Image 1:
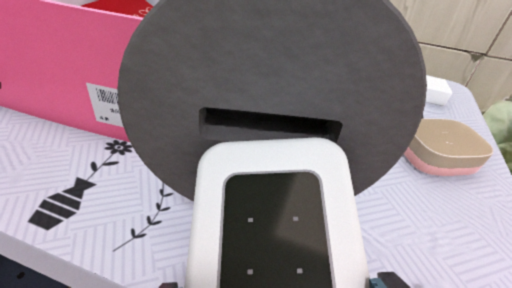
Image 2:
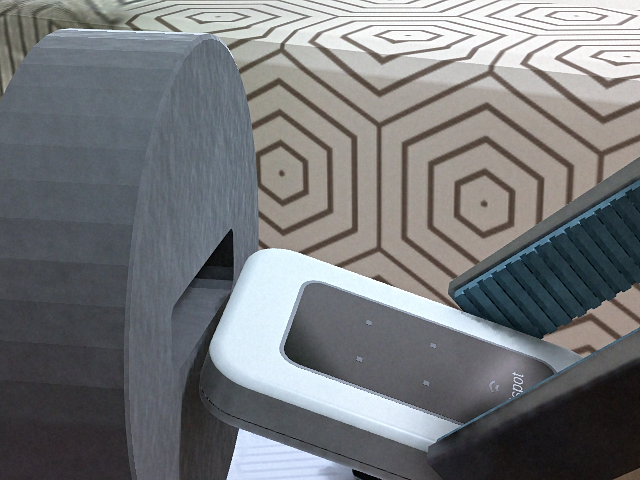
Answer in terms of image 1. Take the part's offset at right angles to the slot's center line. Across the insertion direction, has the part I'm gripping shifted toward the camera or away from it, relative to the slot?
It has shifted away from the camera.

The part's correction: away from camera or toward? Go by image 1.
Toward the camera.

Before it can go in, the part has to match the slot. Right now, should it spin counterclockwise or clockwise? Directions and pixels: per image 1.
clockwise

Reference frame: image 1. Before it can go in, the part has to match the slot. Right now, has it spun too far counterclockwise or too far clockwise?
counterclockwise

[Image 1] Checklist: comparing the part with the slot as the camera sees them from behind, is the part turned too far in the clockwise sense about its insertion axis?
No

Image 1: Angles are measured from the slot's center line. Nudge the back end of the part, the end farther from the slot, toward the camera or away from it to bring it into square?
Toward the camera

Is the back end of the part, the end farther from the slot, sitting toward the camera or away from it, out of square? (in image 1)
Away from it
